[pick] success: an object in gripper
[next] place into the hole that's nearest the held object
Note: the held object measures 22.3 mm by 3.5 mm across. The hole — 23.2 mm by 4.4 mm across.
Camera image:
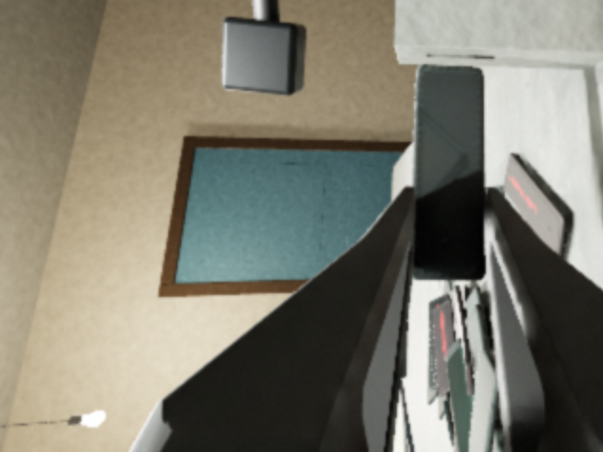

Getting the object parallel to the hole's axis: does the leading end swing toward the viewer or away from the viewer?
toward
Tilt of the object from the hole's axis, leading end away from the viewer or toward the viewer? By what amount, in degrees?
11 degrees away
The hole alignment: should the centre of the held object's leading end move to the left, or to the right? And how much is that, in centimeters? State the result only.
0.4 cm right
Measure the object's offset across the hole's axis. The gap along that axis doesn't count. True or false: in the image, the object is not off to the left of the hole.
False
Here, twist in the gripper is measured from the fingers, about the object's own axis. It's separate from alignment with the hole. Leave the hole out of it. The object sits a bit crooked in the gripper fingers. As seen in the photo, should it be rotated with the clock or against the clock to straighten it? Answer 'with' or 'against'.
against
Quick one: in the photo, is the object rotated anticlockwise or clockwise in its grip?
It's rotated clockwise in its grip.
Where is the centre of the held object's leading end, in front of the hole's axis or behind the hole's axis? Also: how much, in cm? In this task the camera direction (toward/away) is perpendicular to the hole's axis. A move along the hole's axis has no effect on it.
Can't tell exactly from this view: probably between 1.0 cm in front and 0.2 cm behind. I'd look again from closer, or from another side.
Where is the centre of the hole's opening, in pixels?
[460, 56]
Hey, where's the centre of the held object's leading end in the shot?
[450, 66]
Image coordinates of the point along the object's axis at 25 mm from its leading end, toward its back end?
[448, 140]
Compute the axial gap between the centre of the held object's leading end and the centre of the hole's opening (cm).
0.4
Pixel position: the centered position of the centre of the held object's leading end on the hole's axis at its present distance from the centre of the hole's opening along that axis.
[460, 68]
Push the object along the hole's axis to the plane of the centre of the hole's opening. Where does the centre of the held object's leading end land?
[450, 54]
